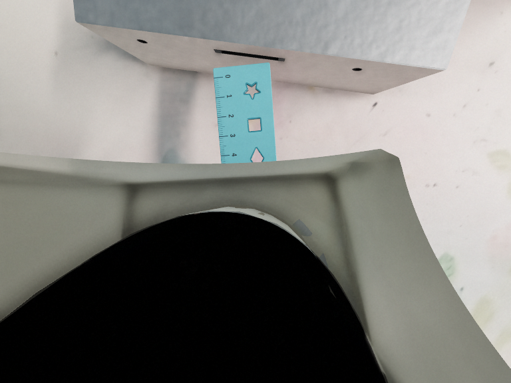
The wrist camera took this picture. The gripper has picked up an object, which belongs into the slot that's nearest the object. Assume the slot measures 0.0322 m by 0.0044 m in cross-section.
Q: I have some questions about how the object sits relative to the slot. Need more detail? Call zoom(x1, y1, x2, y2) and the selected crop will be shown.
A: zoom(110, 0, 290, 180)
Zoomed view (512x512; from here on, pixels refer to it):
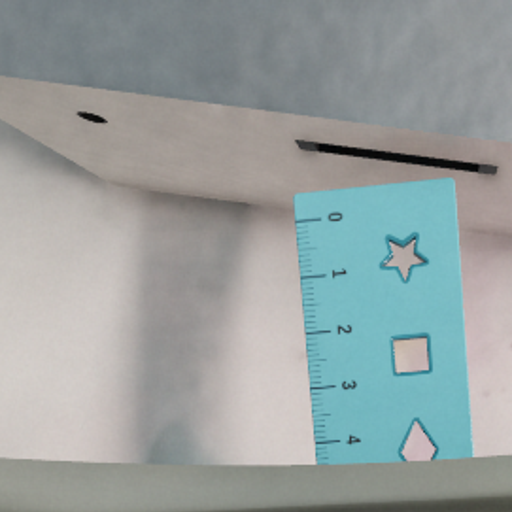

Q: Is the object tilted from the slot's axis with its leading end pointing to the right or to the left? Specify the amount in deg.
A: 10 degrees left

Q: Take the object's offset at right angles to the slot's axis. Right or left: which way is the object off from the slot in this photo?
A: It's off to the left.

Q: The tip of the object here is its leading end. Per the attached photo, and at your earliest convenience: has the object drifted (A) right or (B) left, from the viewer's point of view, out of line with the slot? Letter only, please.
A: B

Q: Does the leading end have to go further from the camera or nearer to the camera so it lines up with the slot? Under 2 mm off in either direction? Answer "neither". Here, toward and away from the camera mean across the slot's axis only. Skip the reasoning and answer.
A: Further

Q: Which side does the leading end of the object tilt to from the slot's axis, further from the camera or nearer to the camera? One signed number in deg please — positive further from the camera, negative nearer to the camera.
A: 14

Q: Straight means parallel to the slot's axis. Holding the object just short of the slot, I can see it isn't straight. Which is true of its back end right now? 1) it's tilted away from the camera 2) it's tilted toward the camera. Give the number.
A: 2
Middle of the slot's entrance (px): x=397, y=157
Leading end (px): x=373, y=187
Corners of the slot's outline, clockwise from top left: x=313, y=142, x=479, y=164, x=478, y=172, x=317, y=151
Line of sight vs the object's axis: 62 degrees
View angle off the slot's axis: 73 degrees
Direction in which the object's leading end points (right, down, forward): [-0.08, -1.00, -0.06]
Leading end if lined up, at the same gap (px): x=392, y=205
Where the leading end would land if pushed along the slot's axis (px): x=378, y=134
